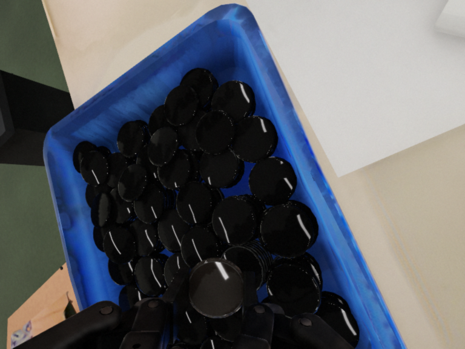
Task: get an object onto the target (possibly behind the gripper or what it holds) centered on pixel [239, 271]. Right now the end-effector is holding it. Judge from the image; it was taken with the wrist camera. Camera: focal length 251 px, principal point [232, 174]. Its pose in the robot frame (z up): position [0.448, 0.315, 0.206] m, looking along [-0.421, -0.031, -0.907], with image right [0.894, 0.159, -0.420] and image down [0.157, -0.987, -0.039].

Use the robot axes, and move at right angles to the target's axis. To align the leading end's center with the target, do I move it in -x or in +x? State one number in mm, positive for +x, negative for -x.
+0.3
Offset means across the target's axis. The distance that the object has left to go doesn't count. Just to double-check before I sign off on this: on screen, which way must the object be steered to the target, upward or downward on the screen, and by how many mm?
Downward, 1.7 mm
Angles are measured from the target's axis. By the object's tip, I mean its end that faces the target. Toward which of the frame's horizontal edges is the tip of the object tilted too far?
Toward the top edge
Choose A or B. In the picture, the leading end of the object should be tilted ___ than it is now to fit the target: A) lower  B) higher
A
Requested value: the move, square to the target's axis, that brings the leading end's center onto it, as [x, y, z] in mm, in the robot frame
[0.3, -1.7, 0.0]
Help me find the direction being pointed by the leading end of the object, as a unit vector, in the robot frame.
[-0.38, 0.03, -0.93]
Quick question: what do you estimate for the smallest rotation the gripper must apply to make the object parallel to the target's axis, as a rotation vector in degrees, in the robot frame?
[-2, -22, 0]
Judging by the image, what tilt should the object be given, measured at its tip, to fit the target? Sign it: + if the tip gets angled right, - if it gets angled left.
21°
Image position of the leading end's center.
[216, 286]
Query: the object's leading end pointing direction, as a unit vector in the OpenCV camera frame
[0.06, -0.05, 1.00]
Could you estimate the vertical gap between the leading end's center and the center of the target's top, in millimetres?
35.2 mm
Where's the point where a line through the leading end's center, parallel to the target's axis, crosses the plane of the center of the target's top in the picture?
[239, 268]
